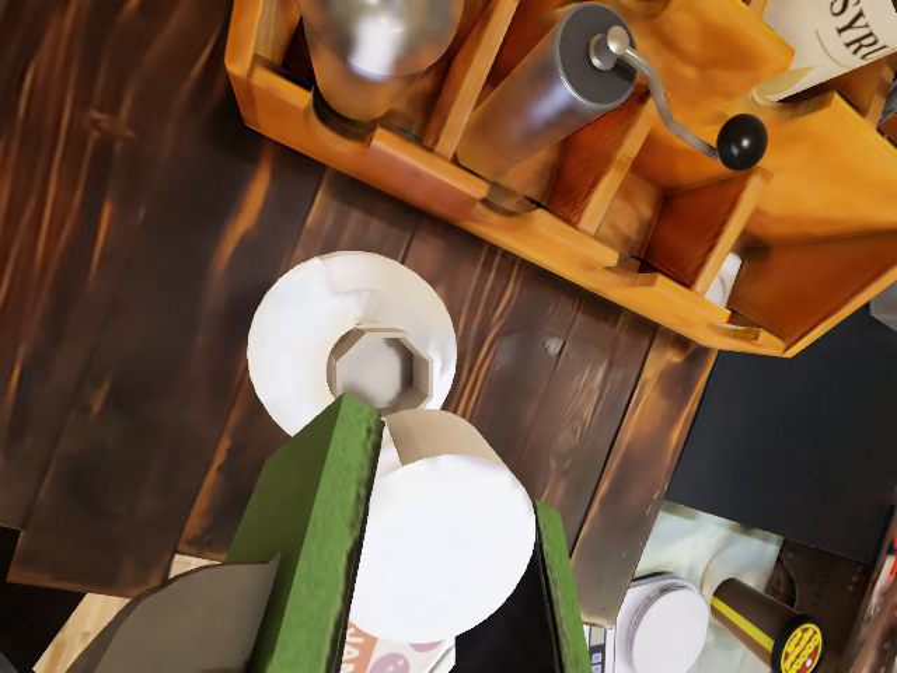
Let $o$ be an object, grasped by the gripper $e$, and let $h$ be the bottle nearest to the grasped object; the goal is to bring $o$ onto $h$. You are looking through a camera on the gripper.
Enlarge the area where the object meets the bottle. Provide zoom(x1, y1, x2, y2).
zoom(220, 243, 650, 673)
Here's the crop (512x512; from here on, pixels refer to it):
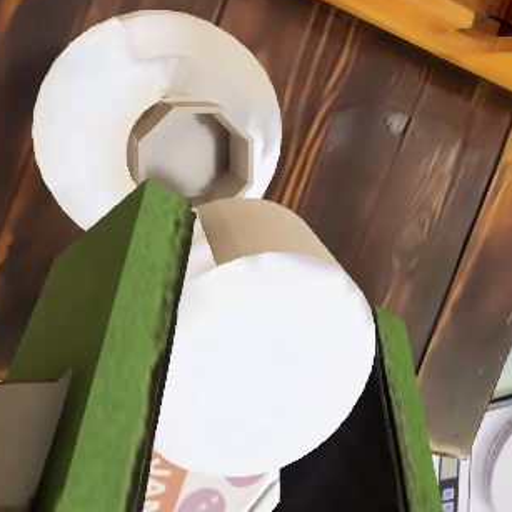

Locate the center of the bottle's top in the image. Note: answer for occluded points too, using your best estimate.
(198, 164)

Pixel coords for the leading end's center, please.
(231, 291)

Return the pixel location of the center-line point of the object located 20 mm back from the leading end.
(264, 377)

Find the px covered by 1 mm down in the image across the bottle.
4.5

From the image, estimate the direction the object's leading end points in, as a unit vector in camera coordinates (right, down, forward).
[-0.28, -0.22, 0.93]

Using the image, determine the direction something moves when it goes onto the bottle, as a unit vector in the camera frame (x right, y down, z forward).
[-0.33, -0.09, 0.94]

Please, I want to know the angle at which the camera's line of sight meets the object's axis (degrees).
34 degrees

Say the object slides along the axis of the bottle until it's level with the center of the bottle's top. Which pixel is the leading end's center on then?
(196, 232)

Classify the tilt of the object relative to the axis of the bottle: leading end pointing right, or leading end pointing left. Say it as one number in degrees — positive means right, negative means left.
2

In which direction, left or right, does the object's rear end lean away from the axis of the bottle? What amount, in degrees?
Left, 2 degrees

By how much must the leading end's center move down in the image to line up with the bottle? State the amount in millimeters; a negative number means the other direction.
-15

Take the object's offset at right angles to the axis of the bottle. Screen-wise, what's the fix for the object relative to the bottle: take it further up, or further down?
Take it further up on the screen.

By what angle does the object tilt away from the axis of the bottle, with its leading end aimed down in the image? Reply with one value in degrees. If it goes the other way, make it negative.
-8
